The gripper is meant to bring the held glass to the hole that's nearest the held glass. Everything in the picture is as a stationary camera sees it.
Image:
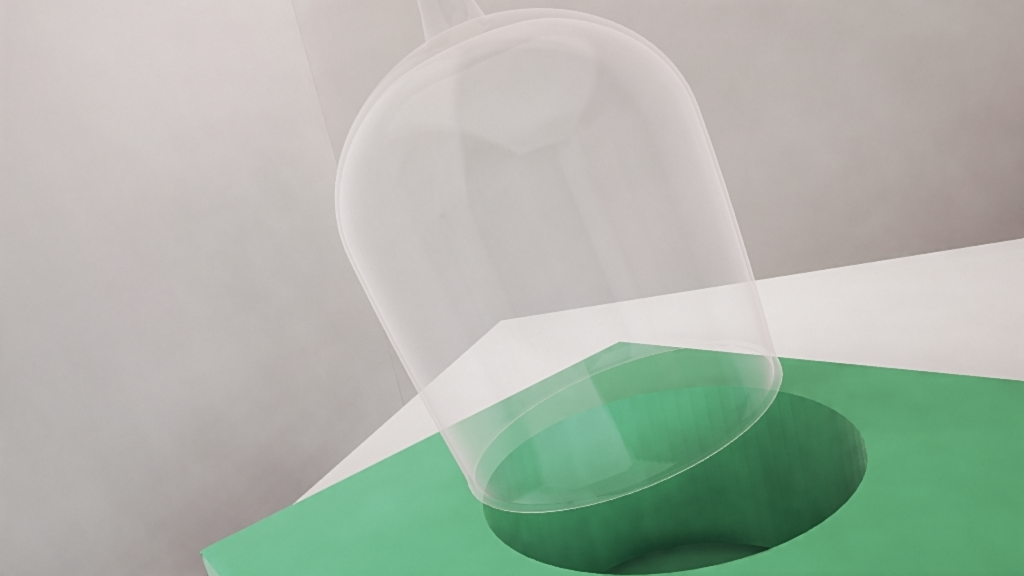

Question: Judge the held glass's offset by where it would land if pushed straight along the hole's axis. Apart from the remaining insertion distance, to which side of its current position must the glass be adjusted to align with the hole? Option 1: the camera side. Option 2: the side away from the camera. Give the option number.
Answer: 1

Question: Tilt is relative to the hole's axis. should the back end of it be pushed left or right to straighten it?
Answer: right

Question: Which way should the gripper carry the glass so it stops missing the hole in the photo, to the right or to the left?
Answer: It should carry it to the right.

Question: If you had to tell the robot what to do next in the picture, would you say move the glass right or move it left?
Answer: I'd say move it right.
